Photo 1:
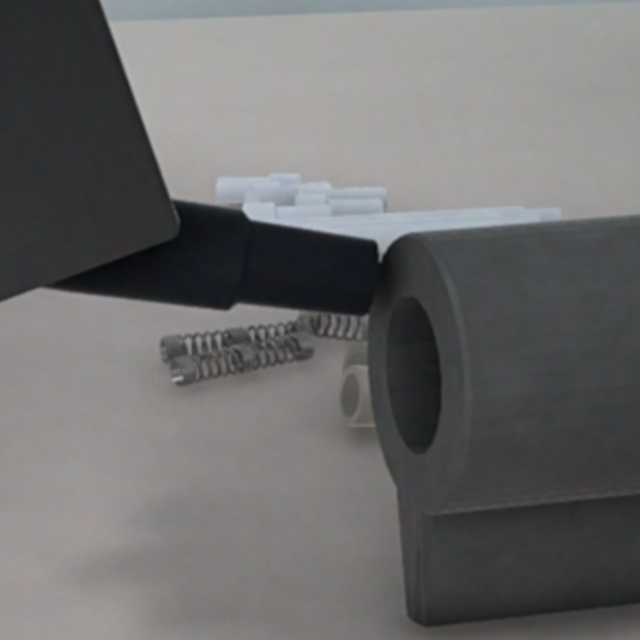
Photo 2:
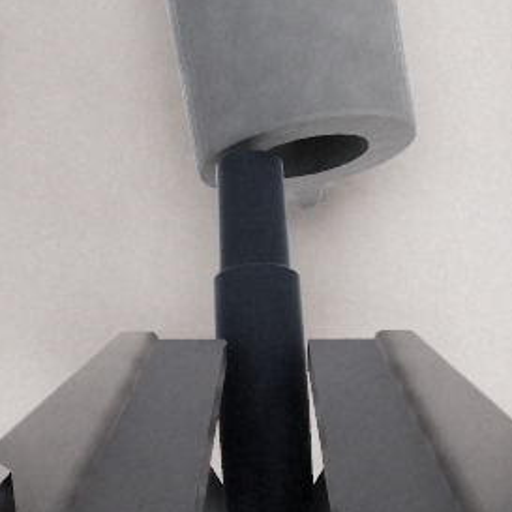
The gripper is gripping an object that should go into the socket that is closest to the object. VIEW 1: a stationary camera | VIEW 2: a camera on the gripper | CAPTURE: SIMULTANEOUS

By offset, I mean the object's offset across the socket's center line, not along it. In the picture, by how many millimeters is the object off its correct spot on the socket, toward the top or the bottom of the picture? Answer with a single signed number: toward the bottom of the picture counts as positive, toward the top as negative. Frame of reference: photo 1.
-10.1 mm

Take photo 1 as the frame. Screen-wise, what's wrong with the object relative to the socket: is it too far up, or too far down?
It's too far up on the screen.

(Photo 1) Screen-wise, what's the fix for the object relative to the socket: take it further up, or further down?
Take it further down on the screen.

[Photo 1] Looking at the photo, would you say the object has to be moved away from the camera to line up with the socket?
No

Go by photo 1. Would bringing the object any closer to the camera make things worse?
No

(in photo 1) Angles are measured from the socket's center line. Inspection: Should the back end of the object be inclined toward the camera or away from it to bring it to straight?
The back end should be inclined 3° toward the camera.

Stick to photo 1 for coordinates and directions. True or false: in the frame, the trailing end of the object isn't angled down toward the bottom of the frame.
True
